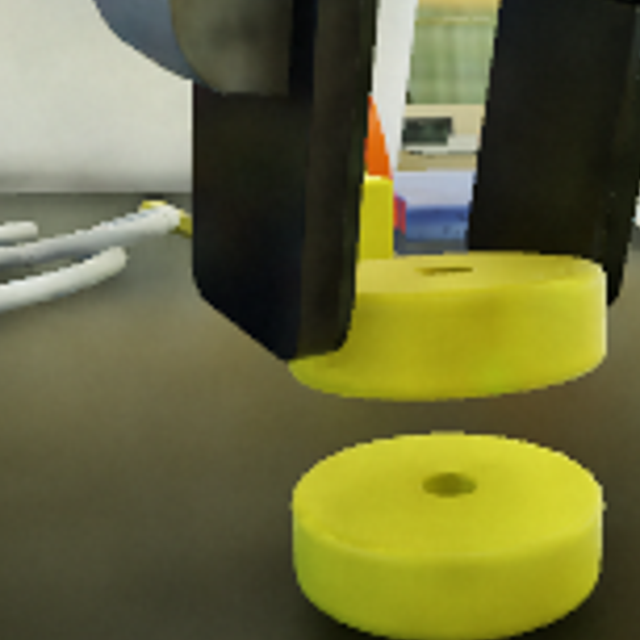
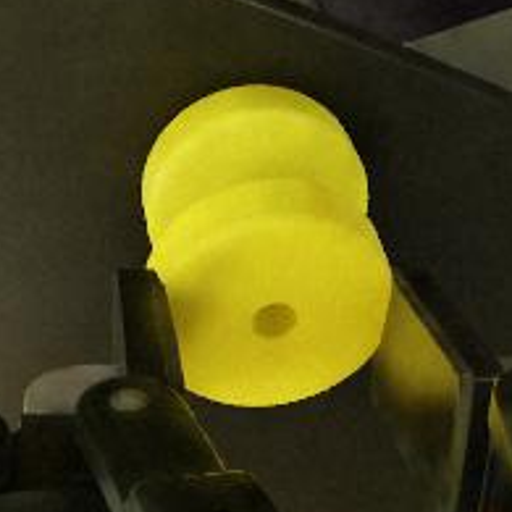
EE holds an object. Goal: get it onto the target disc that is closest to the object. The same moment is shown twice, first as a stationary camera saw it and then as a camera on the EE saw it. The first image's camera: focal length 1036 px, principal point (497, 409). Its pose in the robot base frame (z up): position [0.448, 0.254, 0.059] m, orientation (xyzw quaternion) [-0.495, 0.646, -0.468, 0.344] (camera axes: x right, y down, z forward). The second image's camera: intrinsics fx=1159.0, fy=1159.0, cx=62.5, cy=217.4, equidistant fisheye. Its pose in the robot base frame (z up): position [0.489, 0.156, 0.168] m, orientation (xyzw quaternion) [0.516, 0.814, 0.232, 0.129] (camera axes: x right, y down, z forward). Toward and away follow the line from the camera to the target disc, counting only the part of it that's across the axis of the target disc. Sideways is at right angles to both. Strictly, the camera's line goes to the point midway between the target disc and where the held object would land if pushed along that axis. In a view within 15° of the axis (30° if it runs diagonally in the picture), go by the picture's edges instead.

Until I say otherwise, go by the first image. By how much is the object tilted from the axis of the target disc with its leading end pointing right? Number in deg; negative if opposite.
3
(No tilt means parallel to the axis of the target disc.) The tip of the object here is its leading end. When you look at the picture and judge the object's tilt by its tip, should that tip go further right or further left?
The tip should go further left.
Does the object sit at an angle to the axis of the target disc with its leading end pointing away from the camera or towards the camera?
Towards
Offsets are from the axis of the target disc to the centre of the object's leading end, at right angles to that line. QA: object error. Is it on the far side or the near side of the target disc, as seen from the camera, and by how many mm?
Far side, 3 mm
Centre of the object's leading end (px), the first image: (449, 364)
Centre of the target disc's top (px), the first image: (448, 483)
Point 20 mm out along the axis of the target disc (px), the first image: (449, 317)
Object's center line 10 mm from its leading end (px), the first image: (444, 278)
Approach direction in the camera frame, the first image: [-0.02, 0.95, 0.32]
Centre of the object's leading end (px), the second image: (263, 273)
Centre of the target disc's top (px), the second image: (260, 213)
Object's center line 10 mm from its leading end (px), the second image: (274, 317)
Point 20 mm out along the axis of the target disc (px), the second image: (284, 284)
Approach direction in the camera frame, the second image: [-0.03, -0.51, 0.86]
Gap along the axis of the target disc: 14 mm
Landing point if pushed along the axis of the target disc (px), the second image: (248, 226)
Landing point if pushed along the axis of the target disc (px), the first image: (448, 474)
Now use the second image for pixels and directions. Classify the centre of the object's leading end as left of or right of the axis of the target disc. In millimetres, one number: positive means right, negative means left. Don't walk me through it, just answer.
-3
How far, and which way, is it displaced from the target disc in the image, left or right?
3 mm left
